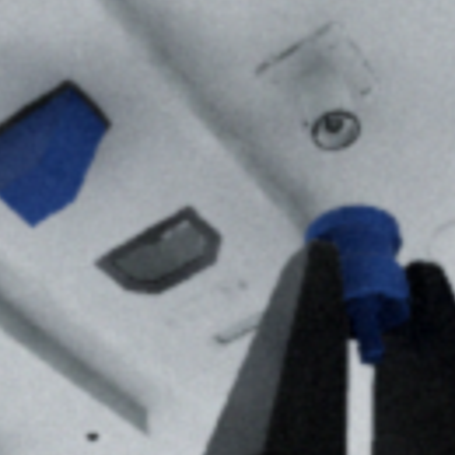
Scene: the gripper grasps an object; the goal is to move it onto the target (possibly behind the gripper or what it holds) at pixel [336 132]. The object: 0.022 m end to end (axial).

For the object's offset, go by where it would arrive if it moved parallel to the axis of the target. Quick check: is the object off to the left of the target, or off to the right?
It's off to the left.
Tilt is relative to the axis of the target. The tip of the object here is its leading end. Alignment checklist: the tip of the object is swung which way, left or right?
right
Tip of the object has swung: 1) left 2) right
2
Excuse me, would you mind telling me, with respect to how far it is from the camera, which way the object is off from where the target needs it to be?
Too far from the camera
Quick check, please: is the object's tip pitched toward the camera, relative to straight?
Yes
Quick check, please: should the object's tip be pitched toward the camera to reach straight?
No
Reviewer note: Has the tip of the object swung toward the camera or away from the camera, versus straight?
The tip has swung 8° toward the camera.
